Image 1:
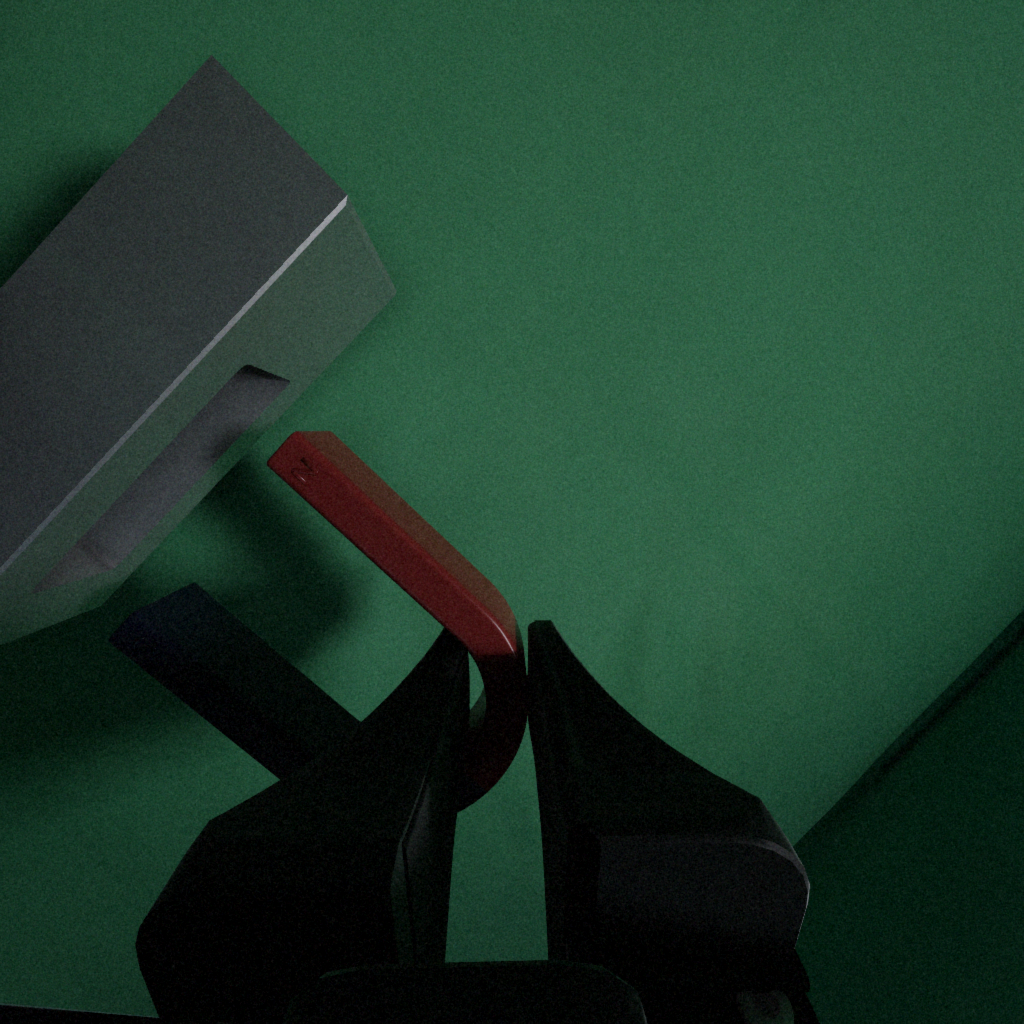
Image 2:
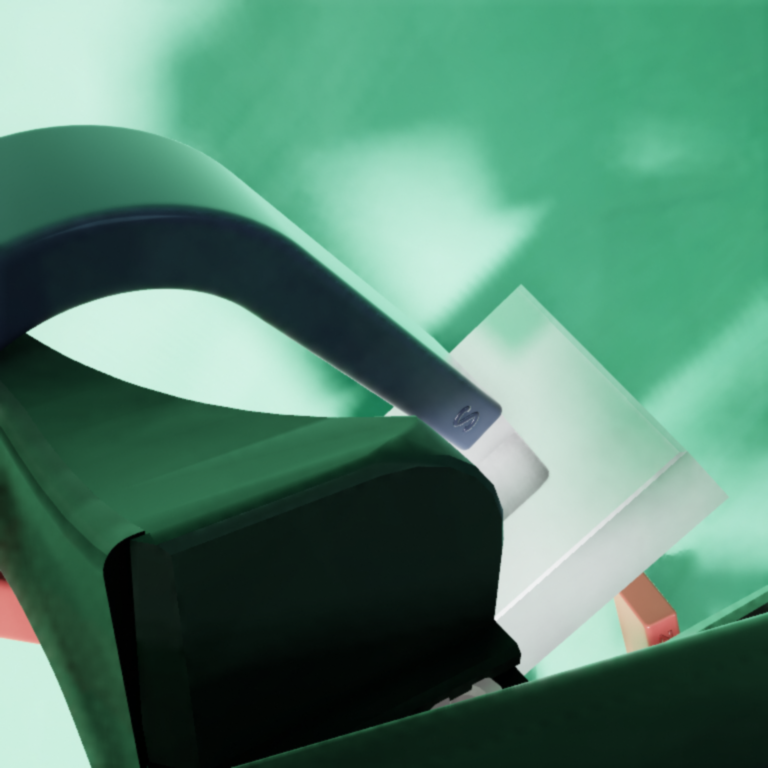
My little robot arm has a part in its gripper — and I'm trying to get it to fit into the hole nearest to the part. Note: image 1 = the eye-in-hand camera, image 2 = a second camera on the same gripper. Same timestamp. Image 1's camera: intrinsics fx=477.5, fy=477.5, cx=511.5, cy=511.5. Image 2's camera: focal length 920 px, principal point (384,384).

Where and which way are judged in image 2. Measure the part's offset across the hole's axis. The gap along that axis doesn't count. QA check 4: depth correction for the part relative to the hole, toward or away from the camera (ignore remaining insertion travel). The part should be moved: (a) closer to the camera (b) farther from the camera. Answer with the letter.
a
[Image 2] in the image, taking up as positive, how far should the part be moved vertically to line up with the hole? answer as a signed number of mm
-3.6 mm
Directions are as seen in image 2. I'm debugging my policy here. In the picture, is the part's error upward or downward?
Upward
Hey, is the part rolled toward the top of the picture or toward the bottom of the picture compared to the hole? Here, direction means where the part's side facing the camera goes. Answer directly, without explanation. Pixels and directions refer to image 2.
Up
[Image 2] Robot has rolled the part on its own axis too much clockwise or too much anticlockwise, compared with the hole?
anticlockwise
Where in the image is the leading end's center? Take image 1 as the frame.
(224,527)
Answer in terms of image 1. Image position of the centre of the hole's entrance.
(172,478)
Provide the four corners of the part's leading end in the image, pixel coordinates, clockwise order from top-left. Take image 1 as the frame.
(293,429), (331,429), (170,603), (100,639)
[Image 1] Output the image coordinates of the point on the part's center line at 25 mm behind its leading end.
(312,605)
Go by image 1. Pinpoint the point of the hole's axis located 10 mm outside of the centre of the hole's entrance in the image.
(210,512)
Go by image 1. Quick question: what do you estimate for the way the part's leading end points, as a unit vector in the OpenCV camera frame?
[-0.71, -0.69, -0.13]
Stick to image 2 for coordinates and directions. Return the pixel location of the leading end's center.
(344,507)
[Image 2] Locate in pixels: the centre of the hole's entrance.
(387,549)
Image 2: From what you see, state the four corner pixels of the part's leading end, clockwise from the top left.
(433,337), (509,412), (250,683), (199,589)
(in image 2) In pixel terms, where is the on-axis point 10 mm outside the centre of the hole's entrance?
(354,536)
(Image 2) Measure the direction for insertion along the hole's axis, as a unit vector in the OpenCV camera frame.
[0.52, 0.35, 0.78]
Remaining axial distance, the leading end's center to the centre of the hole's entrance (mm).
13.1 mm
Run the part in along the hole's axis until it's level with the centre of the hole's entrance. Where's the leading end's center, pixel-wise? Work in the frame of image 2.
(386,526)
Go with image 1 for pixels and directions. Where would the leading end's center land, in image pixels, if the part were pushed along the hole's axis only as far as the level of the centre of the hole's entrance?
(175,485)
